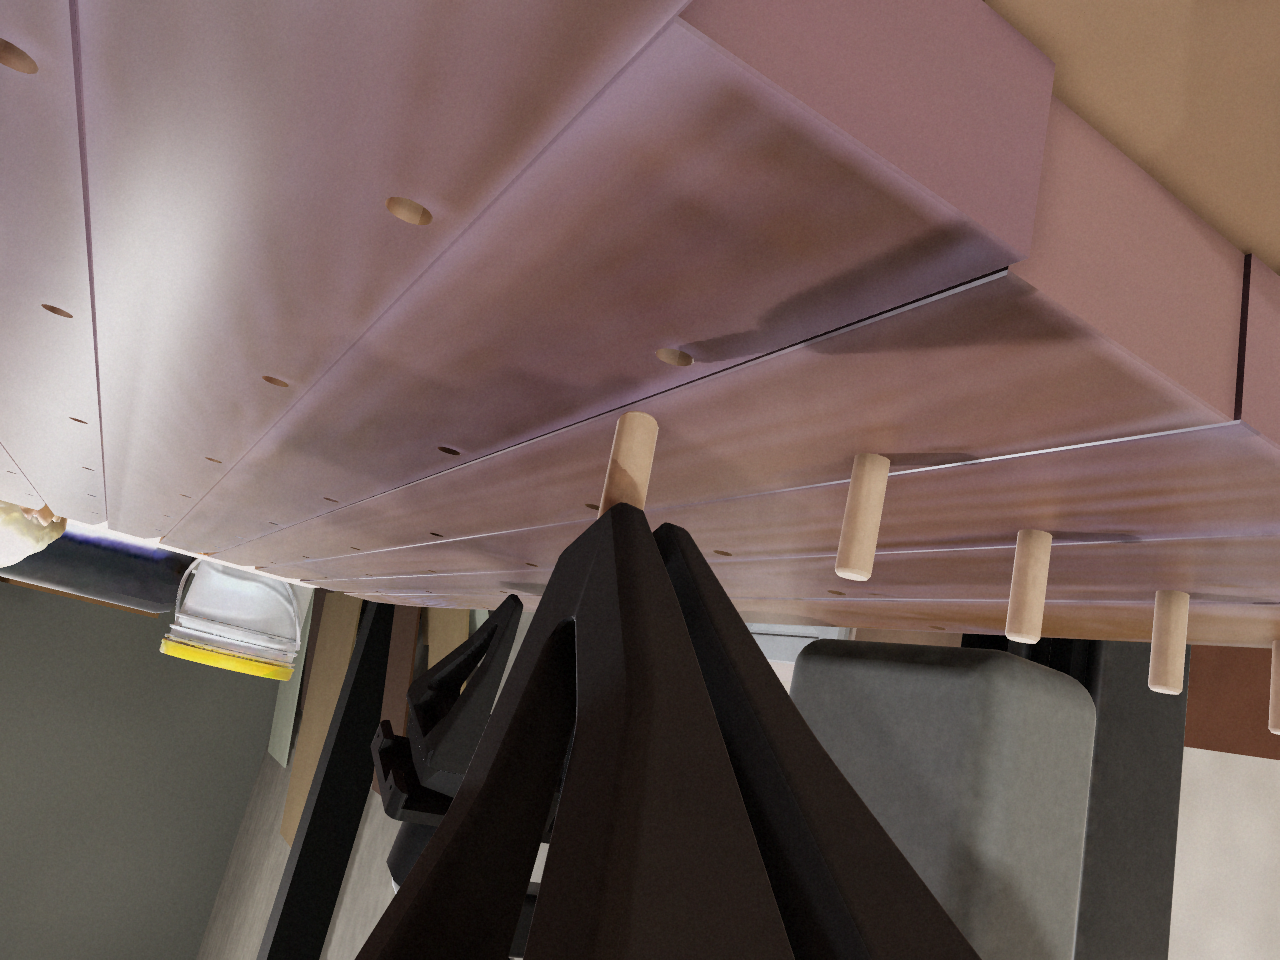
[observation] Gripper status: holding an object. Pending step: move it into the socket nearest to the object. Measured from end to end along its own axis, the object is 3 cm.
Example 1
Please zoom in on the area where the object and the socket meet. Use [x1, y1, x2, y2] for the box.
[530, 330, 780, 580]
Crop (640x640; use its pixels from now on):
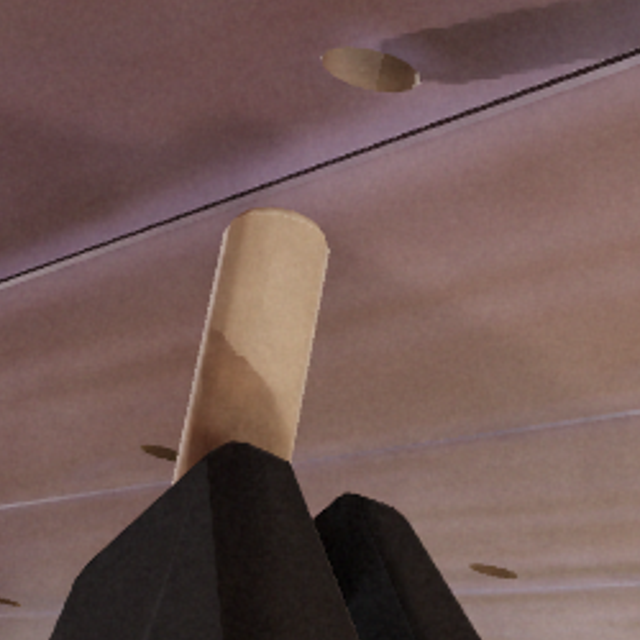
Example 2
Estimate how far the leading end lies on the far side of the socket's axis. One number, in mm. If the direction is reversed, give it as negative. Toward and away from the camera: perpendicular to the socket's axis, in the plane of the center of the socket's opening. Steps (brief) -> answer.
Leading end at x=279, y=229, socket at x=370, y=70
Gap along the axis ≈ 9.2 mm
Pushed straight in, it lands at x=317, y=74
Its miss has a component of 16.8 px away from the camera
Scale that way ≈ 7.18 px/mm
Offset = 16.8 / 7.18 = 2.3 mm
Answer: 2.3
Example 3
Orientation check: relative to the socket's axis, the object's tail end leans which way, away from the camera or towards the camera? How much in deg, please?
towards, 11°
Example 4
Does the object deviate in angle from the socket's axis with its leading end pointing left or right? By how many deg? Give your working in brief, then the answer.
Leading end at x=279, y=229
10 mm back along its center line: x=246, y=396
If it were straight, that would be at x=235, y=406
The difference has a component of 9.2 px right
At about 19.26 px/mm, that's 9.2 / 19.26 = 0.5 mm
Its tail end leans asin(0.5 / 10) = 3° that way, so its leading end points left
Answer: left, 3°
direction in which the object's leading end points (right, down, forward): [0.17, -0.89, 0.43]
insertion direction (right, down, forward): [0.23, -0.94, 0.25]
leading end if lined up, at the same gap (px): x=332, y=228
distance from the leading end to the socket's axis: 3.6 mm
